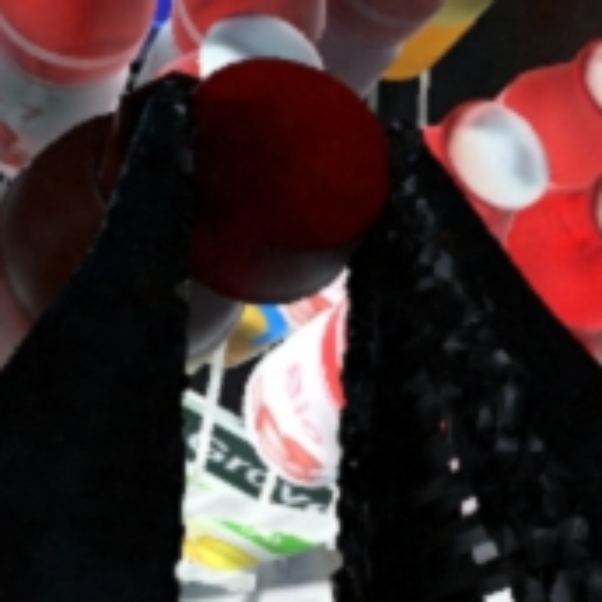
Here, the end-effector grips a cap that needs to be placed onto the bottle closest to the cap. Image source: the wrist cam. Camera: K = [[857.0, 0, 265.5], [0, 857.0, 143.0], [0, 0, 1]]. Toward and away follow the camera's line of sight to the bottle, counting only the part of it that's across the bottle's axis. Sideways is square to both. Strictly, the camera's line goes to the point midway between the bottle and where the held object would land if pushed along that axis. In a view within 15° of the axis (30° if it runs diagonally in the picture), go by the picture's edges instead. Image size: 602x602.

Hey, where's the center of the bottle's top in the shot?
(193, 138)

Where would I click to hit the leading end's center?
(257, 202)

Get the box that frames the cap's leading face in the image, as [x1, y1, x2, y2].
[150, 110, 359, 305]

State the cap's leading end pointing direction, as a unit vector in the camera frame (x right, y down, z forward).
[-0.28, 0.51, 0.81]

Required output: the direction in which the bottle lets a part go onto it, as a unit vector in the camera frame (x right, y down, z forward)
[-0.36, 0.47, 0.81]

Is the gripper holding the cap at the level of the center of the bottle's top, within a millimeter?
No

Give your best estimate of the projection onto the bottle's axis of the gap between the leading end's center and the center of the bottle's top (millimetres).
5

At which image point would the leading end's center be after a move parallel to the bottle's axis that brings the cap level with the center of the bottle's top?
(246, 215)

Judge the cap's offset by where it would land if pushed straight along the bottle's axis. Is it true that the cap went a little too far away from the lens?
No

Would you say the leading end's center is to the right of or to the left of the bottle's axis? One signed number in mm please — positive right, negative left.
+13

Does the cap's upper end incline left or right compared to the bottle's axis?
Left
